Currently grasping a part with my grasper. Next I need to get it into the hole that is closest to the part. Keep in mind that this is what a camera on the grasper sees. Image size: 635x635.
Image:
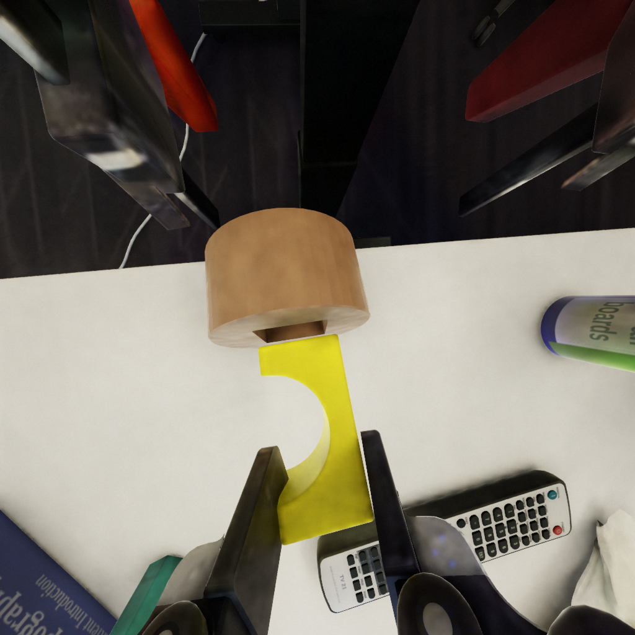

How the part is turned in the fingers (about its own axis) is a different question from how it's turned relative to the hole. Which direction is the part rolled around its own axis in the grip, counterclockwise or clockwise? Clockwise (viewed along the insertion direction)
clockwise

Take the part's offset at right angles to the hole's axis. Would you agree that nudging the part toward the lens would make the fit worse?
Yes

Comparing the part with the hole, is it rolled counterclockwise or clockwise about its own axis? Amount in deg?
clockwise, 3°

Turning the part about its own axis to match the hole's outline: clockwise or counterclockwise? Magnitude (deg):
counterclockwise, 3°

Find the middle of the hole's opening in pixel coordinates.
(293, 332)

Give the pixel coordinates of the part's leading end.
(298, 345)

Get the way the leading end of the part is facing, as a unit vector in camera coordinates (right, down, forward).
[-0.18, -0.95, 0.24]

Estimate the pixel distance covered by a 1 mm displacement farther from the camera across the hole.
0.4

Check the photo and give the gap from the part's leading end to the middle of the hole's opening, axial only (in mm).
8 mm

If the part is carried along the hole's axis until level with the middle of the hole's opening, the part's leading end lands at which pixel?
(296, 326)
